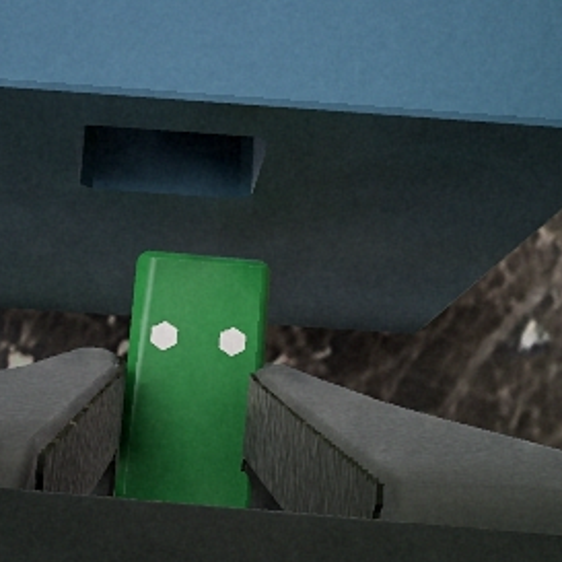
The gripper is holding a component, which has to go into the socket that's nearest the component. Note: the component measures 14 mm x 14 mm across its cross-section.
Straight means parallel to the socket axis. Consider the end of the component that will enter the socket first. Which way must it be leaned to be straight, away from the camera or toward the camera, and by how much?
Away from the camera, 1.7°
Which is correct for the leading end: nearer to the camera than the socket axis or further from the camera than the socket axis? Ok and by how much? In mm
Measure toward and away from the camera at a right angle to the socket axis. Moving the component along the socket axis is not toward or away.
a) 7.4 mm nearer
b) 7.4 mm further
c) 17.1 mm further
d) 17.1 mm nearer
b
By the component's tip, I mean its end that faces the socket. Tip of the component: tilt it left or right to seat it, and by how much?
Left by 1.5°
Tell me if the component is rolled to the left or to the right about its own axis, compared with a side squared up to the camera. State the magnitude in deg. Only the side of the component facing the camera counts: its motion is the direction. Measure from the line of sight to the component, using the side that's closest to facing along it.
right, 1.3°
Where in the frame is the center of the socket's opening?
(168, 164)
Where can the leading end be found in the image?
(202, 268)
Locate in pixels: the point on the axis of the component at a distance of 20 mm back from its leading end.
(187, 452)
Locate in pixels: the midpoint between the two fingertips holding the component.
(188, 412)
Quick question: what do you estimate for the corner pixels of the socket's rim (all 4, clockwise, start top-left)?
(72, 123), (270, 137), (250, 199), (80, 187)
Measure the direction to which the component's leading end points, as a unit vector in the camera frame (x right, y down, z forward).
[0.08, -0.97, 0.25]
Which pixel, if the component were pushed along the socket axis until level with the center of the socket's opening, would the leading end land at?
(206, 189)
